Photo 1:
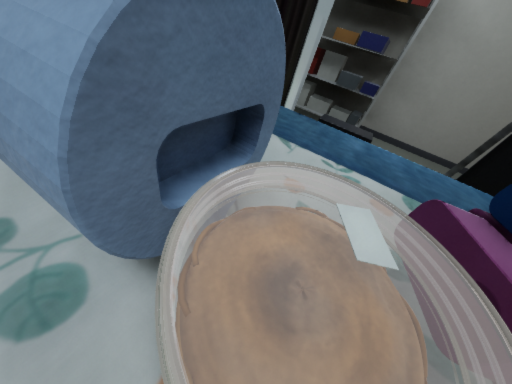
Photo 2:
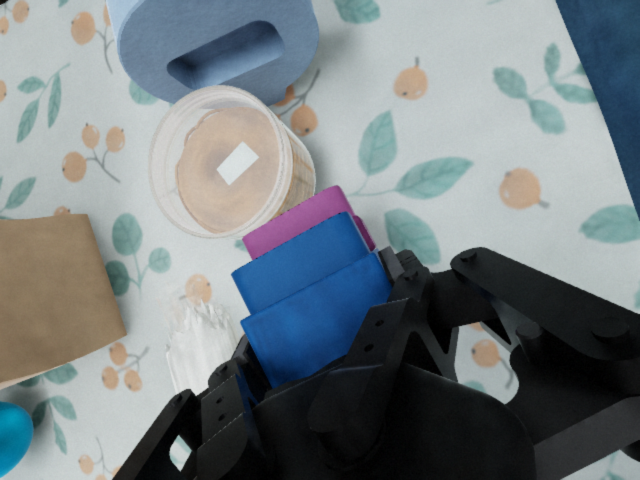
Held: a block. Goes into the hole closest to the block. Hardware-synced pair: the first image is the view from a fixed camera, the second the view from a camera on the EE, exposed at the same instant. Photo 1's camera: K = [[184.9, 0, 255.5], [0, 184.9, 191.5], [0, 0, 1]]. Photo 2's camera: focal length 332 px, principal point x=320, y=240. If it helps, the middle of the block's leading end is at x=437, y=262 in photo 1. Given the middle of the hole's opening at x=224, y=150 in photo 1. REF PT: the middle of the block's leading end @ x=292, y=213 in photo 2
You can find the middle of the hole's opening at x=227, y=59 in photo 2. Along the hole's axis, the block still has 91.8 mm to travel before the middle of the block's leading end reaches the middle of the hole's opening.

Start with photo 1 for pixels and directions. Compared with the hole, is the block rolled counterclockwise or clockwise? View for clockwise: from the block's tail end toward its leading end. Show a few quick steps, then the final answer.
Across its leading end, its midline runs from x=408, y=279 to x=475, y=240
Matched to the hole, that would run from x=407, y=277 to x=477, y=242
So it's rolled about 3° clockwise
Answer: clockwise
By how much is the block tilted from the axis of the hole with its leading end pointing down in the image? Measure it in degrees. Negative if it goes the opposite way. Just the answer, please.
+5
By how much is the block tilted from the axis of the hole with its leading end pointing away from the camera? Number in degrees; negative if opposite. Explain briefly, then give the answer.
Leading end at x=437, y=262
20 mm back along its center line: x=491, y=285
If it were straight, that would be at x=500, y=296
The difference has a component of 11.9 px away from the camera
At about 3.09 px/mm, that's 11.9 / 3.09 = 3.9 mm
Its tail end leans asin(3.9 / 20) = 11° that way, so its leading end points towards the camera
Answer: -11
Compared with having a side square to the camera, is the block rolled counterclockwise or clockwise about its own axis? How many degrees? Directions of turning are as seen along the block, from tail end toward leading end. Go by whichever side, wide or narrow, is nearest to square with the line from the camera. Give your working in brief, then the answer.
Across its leading end, its midline runs from x=408, y=279 to x=475, y=240
Square to the camera, that would run from x=421, y=295 to x=454, y=228
So it's rolled about 35° counterclockwise
Answer: counterclockwise, 35°
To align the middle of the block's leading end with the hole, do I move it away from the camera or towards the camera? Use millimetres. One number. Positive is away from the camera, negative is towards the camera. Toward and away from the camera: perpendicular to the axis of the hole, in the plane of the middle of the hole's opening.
-12.9
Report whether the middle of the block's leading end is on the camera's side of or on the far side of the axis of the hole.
far side
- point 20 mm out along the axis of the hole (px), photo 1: x=263, y=172
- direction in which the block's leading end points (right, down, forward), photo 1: [-0.91, -0.40, 0.07]
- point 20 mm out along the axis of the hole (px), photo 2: x=235, y=93
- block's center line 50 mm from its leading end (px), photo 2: x=335, y=297
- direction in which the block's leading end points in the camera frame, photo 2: [-0.46, -0.89, 0.09]
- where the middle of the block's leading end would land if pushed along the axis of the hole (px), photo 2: x=250, y=56
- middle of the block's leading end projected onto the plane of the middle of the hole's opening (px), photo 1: x=237, y=153
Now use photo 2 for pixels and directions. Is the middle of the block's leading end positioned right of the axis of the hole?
yes
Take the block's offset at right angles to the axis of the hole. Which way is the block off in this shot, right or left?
It's off to the right.
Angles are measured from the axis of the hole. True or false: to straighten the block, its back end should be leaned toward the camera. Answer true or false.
false
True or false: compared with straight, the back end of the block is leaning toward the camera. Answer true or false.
true
